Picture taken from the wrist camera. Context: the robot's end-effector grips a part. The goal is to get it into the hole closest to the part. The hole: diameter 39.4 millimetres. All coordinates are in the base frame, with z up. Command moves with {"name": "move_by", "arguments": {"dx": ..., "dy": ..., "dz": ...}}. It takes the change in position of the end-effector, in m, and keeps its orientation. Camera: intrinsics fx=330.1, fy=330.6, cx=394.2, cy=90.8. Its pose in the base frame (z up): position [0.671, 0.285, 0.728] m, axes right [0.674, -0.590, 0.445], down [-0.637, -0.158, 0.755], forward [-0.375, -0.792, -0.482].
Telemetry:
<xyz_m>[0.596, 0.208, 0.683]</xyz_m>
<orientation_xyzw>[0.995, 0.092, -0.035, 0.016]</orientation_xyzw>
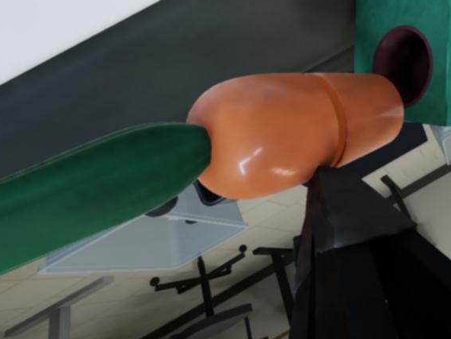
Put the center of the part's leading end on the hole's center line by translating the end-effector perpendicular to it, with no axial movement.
{"name": "move_by", "arguments": {"dx": 0.012, "dy": 0.003, "dz": -0.017}}
